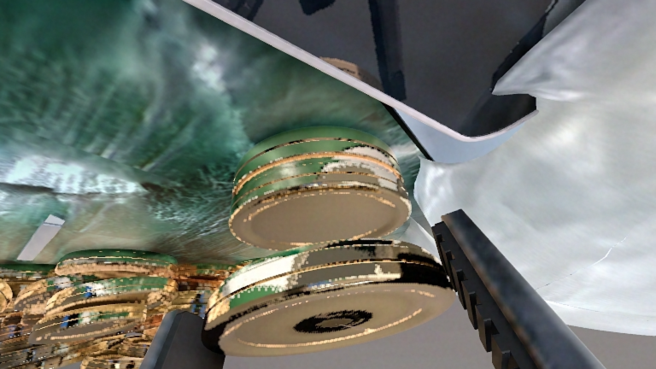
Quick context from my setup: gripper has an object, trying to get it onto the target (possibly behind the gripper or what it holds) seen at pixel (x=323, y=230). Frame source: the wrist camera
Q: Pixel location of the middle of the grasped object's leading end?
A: [329, 293]
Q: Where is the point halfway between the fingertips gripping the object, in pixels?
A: [309, 254]
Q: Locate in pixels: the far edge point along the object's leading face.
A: [333, 319]
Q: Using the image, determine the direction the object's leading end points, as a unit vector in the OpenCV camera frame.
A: [-0.15, -0.72, 0.68]
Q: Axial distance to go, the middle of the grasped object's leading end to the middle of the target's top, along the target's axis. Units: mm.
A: 24.9 mm
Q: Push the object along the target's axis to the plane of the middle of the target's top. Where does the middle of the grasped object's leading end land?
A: [323, 223]
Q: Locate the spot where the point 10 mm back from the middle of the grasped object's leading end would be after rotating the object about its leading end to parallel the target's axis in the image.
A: [333, 328]
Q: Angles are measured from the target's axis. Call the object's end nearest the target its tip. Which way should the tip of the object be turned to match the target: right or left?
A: Right
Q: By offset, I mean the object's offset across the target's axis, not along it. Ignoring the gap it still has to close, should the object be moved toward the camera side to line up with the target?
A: No
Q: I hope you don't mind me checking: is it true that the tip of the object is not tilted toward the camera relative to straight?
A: Yes
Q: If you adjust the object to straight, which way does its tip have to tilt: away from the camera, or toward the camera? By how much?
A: Toward the camera, 13.3 degrees
